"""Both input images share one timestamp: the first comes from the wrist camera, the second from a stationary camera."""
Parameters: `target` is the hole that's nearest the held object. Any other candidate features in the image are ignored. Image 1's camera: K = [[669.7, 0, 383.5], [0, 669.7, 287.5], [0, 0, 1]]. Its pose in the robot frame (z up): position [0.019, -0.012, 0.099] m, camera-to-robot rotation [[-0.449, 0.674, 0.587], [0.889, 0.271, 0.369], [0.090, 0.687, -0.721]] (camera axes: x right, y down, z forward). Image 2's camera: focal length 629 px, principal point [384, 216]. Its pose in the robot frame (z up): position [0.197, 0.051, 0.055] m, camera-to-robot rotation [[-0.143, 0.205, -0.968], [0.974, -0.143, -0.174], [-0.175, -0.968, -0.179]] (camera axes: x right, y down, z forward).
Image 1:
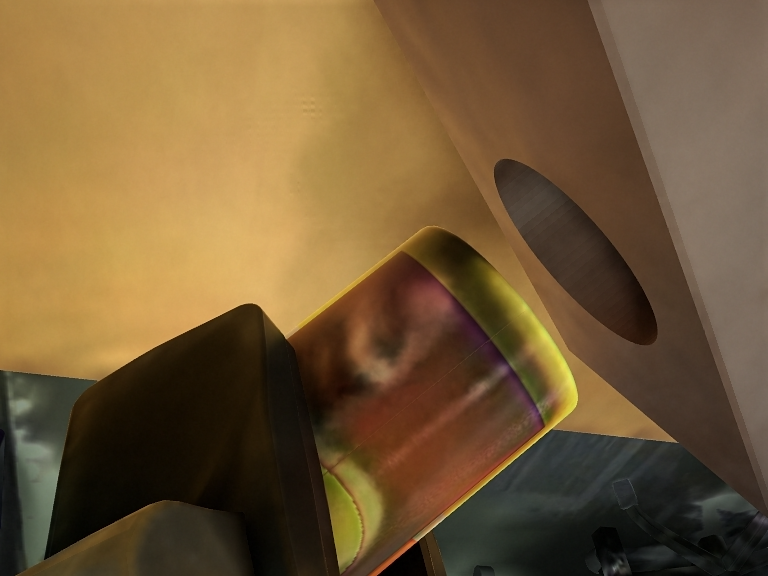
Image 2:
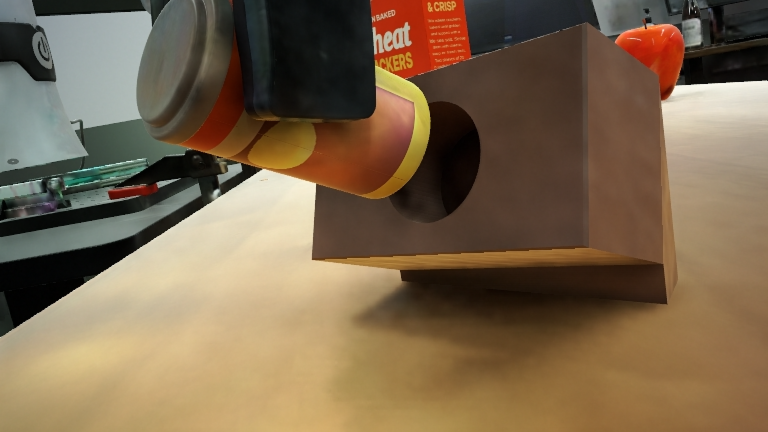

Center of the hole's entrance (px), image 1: [569, 253]
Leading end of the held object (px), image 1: [499, 314]
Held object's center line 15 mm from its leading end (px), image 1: [398, 395]
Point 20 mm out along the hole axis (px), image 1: [441, 356]
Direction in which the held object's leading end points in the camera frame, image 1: [0.78, -0.61, 0.11]
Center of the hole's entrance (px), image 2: [429, 162]
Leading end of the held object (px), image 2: [387, 140]
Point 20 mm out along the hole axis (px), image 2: [366, 142]
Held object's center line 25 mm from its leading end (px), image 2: [292, 105]
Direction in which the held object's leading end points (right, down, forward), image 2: [0.73, 0.19, 0.65]
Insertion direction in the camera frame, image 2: [0.70, 0.14, 0.70]
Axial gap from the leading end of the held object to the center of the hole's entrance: 12 mm
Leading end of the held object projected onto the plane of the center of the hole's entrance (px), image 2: [423, 151]
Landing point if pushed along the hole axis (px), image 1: [578, 251]
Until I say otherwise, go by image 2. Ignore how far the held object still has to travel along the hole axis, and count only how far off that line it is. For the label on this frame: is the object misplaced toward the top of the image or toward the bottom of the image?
Top
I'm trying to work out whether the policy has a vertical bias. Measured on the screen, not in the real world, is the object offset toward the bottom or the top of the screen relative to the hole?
Top
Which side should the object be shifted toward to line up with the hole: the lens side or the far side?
the lens side
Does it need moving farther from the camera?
No.
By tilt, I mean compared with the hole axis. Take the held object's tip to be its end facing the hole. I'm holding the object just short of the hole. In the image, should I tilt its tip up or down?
Up
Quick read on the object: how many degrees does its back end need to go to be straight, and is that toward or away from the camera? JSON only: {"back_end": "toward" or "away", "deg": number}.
{"back_end": "toward", "deg": 4}
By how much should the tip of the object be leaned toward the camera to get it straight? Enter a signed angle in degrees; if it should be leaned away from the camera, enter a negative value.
-4°
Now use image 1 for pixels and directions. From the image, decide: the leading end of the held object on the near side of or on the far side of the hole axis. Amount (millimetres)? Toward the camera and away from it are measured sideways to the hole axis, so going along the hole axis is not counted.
Near side, 3 mm
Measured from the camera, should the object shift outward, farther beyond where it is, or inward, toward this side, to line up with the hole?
Outward
